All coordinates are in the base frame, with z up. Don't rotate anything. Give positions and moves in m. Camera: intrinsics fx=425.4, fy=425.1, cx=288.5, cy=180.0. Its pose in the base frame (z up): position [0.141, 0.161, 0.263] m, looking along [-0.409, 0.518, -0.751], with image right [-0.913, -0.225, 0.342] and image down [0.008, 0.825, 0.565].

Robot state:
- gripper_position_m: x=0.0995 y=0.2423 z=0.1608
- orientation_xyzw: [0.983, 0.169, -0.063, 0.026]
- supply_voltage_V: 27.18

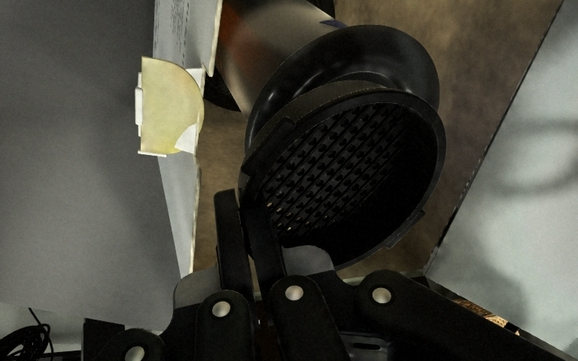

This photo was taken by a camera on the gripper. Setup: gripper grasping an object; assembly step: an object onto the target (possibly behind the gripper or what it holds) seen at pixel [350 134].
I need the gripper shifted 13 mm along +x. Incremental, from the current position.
x=0.0130 y=0.0000 z=0.0000

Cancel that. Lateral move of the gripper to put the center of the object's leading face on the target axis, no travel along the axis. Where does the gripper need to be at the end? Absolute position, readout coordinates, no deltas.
x=0.0817 y=0.2386 z=0.1608
